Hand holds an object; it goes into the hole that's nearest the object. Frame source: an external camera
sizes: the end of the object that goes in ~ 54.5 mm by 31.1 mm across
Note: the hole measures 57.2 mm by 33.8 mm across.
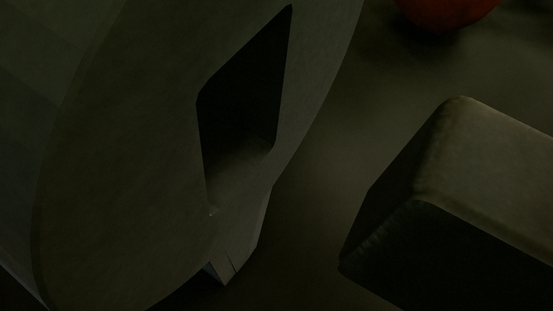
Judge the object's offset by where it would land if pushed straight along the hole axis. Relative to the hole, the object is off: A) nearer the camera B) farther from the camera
B
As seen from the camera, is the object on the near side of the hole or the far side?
far
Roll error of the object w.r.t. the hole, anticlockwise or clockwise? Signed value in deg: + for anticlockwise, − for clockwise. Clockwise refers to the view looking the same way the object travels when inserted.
-1
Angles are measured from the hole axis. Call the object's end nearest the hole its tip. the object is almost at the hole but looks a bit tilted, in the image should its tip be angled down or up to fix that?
its tip should be angled up.
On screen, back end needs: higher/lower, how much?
Lower, 5°
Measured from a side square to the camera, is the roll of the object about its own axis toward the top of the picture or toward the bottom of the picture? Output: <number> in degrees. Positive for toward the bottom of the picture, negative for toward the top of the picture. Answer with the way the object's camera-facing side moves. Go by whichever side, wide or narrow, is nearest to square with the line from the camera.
-34
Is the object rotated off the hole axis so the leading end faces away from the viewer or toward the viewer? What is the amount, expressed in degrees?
Toward, 10°
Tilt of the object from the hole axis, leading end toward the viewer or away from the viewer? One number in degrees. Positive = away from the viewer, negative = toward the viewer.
-10
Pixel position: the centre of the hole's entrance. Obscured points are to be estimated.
(245, 126)
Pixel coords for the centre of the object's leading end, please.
(379, 191)
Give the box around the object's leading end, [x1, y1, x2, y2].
[334, 98, 439, 263]
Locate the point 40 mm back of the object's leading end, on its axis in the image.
(532, 268)
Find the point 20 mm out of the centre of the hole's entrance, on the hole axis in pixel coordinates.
(310, 166)
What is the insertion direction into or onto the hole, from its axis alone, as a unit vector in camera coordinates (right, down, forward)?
[-0.79, -0.53, 0.31]
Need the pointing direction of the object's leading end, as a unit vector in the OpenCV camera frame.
[-0.87, -0.46, 0.16]
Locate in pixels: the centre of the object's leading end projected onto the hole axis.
(369, 202)
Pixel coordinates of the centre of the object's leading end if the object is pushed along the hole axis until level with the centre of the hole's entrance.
(263, 121)
